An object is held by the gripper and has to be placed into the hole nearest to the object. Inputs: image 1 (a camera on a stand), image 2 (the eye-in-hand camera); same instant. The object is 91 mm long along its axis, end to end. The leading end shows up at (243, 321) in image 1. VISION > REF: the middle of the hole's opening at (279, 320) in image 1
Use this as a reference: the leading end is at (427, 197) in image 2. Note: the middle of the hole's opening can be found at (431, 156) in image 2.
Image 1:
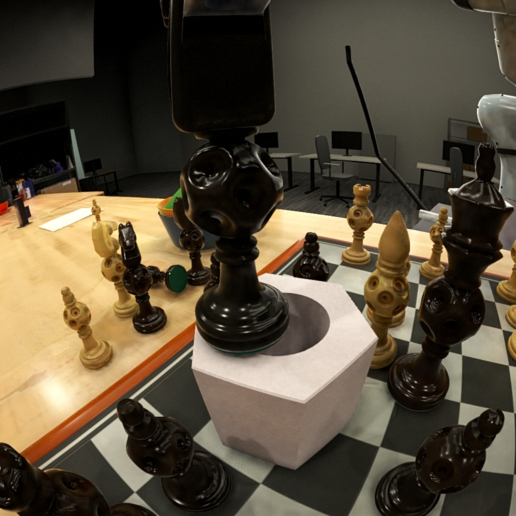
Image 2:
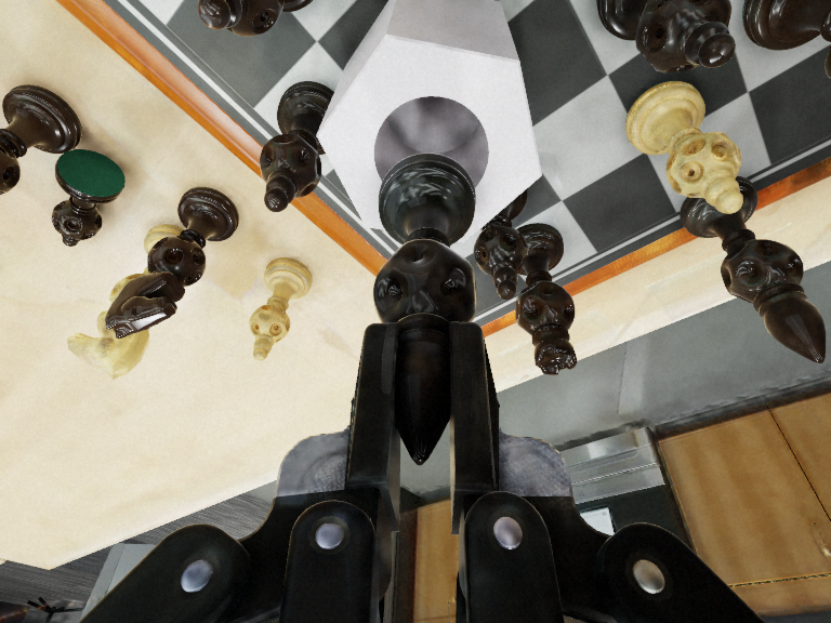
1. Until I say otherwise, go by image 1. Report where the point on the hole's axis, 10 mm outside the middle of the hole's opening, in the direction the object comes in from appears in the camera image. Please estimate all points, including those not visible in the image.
(279, 297)
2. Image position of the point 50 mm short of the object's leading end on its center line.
(230, 171)
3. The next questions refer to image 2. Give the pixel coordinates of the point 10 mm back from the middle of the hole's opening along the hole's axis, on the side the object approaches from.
(430, 173)
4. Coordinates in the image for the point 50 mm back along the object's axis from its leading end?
(425, 306)
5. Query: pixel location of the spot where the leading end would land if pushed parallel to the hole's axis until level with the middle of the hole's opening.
(428, 193)
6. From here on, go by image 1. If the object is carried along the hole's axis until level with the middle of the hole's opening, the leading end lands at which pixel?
(244, 327)
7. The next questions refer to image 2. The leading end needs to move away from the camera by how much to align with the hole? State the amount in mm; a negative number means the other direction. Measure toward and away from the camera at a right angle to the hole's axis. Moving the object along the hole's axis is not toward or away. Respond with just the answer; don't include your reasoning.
-12.9
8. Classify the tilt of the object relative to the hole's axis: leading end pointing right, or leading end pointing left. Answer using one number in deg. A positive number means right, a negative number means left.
-1
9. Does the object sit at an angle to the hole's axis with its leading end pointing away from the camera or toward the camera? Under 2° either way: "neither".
neither
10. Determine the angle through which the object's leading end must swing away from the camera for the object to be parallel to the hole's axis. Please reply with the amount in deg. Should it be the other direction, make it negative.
-1
